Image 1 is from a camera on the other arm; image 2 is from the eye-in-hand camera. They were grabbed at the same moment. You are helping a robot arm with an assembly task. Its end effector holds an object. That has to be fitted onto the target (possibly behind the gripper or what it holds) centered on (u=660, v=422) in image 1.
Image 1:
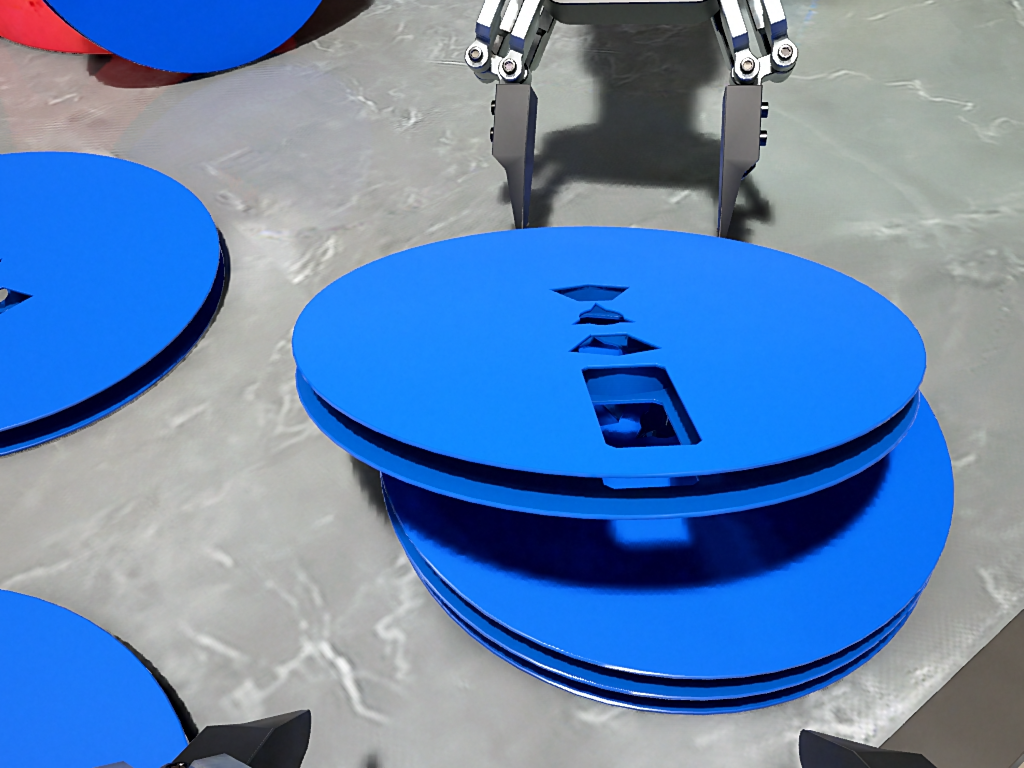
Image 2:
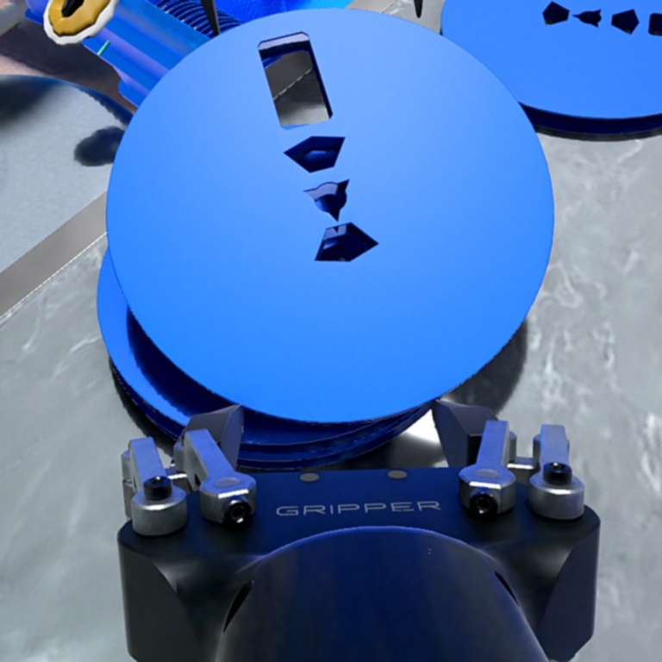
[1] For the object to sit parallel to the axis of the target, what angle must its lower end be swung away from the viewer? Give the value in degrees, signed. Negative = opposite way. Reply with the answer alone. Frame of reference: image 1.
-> 17

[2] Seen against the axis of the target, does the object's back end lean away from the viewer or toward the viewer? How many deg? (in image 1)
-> 17° away

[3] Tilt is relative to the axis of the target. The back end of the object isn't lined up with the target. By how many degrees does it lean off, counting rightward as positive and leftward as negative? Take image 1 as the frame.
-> -5°

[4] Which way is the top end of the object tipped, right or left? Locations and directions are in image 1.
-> It's tipped left.
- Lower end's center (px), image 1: (600, 352)
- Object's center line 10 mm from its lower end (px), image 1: (601, 321)
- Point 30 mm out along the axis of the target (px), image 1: (673, 352)
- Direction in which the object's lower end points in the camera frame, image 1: [0.01, 0.90, 0.44]
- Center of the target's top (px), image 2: (289, 257)
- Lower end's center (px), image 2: (330, 209)
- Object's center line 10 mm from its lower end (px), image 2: (330, 199)
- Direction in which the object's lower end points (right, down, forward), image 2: [0.00, 0.23, 0.97]
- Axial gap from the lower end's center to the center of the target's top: 27.8 mm
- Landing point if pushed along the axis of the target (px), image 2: (335, 251)
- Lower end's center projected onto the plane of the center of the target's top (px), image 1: (593, 417)
